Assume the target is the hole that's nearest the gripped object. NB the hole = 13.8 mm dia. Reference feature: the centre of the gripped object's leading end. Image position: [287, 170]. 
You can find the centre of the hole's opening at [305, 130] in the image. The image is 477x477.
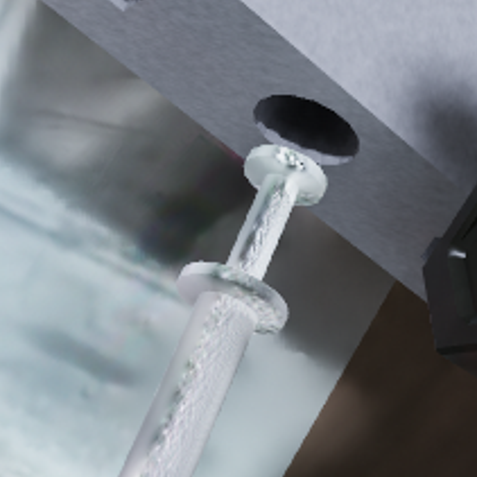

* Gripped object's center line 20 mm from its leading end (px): [225, 314]
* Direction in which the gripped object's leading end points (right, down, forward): [0.36, -0.83, 0.43]
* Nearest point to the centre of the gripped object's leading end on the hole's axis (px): [281, 185]
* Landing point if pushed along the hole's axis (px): [311, 114]
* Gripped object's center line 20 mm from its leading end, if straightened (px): [224, 315]
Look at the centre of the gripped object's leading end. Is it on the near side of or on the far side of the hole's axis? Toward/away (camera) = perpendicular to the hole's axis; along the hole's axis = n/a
Near side
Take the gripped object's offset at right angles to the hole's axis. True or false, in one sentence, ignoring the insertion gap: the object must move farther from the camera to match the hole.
True, it must move farther from the camera.
